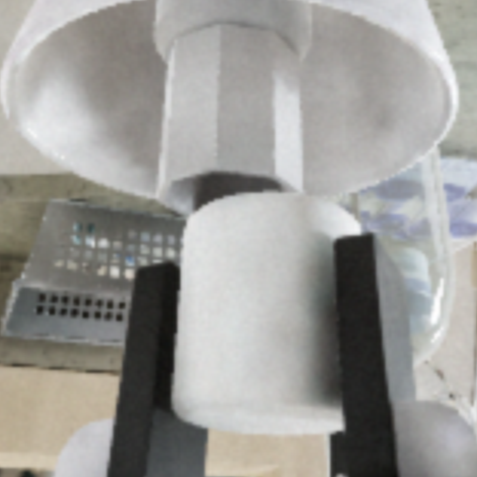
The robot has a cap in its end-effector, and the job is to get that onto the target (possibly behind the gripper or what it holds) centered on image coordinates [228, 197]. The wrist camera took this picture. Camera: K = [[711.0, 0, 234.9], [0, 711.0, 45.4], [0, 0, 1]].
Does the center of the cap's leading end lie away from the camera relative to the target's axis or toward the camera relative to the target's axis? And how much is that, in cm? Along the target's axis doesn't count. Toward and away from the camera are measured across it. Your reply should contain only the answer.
away, 0.40 cm

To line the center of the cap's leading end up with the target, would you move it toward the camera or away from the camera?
toward

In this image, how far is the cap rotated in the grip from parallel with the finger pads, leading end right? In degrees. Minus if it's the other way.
1.1

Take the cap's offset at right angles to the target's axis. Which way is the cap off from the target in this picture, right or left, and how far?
Right, 8.6 mm

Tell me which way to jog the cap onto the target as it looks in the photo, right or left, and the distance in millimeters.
Left, 8.6 millimeters

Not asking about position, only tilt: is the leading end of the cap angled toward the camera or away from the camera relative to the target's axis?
away

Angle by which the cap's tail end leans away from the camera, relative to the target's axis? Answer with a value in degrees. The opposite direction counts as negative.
-2.5
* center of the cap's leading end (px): (272, 226)
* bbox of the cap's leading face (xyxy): [186, 188, 359, 257]
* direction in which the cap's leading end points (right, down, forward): [0.04, -0.80, 0.60]
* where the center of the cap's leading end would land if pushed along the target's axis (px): (272, 205)
